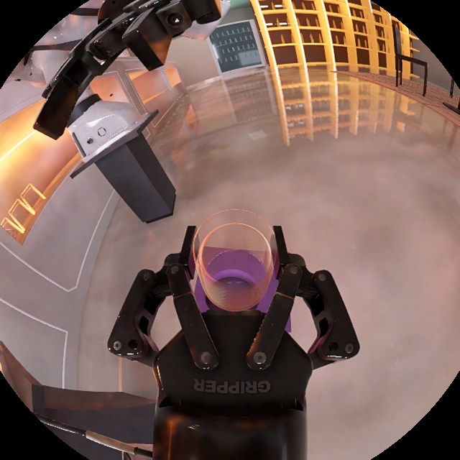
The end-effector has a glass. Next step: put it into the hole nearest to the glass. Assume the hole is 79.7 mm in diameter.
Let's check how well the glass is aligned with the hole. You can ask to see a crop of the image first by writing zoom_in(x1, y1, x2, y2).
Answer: zoom_in(130, 180, 320, 370)
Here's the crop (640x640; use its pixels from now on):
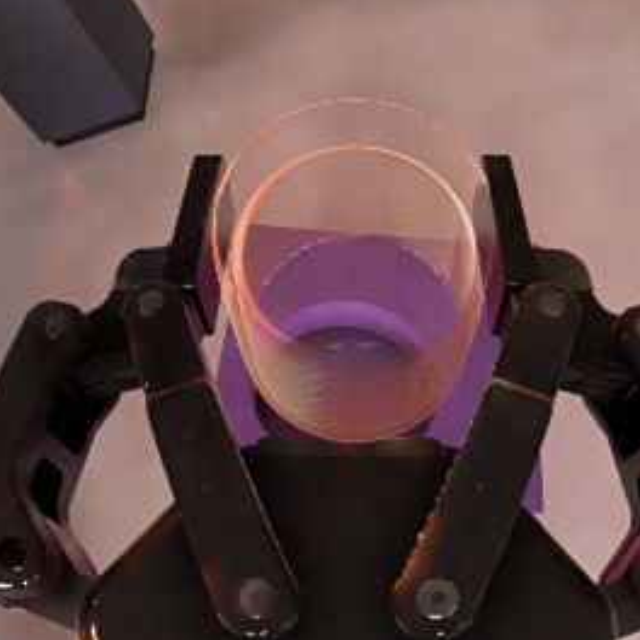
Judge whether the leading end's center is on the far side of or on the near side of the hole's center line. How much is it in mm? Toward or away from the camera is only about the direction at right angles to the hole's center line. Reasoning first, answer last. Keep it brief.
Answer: Leading end at (355, 331), hole at (345, 381)
Gap along the axis ≈ 51.5 mm
Pushed straight in, it lands at (348, 389)
Its miss has a component of 7.6 px to the near side
Scale that way ≈ 2.15 px/mm
Offset = 7.6 / 2.15 = 3.5 mm
So: Near side, 3.5 mm
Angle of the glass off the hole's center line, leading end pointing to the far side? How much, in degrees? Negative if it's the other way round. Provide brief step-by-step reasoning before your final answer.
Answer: If it were straight, the glass would be seen about 29° from end-on
It's seen about 16° from end-on
Its back end leans 29 - 16 = 13° to the near side, so its leading end points to the far side
So: 13
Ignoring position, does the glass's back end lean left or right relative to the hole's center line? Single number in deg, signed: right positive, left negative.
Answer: -2
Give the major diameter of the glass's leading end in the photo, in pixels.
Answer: 222 px
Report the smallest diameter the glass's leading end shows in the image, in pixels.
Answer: 210 px
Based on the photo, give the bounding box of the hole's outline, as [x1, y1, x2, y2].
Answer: [250, 301, 440, 471]
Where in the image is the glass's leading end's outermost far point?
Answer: (365, 231)
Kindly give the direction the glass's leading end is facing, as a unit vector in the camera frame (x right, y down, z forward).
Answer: [0.03, 0.51, 0.86]
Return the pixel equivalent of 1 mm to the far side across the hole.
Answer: 2.1
